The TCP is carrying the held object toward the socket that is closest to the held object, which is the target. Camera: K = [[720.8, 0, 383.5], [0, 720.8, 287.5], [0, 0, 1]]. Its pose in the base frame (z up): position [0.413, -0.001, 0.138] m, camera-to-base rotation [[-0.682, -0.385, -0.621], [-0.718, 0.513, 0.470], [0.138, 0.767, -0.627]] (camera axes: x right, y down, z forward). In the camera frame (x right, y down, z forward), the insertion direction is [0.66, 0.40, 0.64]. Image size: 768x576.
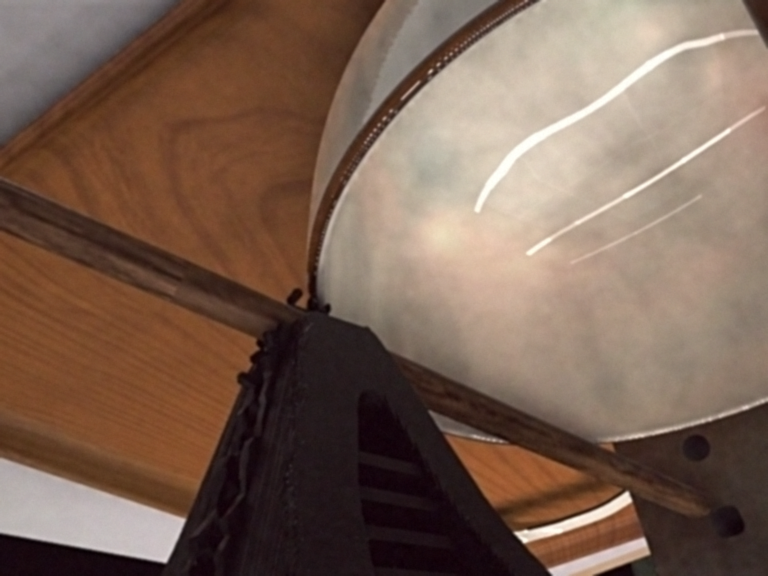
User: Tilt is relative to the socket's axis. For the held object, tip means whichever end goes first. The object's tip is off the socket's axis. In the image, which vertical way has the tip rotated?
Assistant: Up

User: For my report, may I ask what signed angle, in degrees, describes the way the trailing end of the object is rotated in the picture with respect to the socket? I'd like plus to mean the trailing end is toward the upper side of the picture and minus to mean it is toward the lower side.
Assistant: -3°

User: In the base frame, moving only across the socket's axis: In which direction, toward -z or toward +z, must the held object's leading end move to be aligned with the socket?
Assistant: +z

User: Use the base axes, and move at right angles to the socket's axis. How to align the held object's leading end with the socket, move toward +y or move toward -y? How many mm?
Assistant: 3 mm -y

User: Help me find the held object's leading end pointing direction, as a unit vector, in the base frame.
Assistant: [-1.00, -0.03, 0.00]

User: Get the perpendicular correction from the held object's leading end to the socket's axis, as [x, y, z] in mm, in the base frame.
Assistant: [-0.1, -3.0, 3.8]

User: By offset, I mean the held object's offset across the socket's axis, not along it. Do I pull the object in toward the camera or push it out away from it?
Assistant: Pull it in toward the camera, 5 mm.

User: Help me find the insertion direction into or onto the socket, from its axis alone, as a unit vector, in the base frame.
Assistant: [-1.00, 0.04, 0.00]

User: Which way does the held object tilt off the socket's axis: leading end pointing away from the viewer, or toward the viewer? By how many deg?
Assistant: 2° toward

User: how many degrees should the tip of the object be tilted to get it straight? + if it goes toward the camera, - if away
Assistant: -2°

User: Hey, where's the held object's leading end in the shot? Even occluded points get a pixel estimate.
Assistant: (699, 505)

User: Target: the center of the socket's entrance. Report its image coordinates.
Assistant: (727, 521)

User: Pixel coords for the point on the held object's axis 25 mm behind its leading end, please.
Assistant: (653, 486)

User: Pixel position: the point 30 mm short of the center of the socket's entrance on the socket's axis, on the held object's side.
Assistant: (682, 496)

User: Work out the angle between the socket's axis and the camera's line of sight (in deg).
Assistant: 20

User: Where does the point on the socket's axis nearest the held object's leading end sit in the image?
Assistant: (716, 515)

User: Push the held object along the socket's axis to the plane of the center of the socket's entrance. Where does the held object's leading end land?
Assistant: (710, 511)

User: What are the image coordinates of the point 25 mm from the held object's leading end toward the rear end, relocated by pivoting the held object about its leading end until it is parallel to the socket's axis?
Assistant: (659, 483)
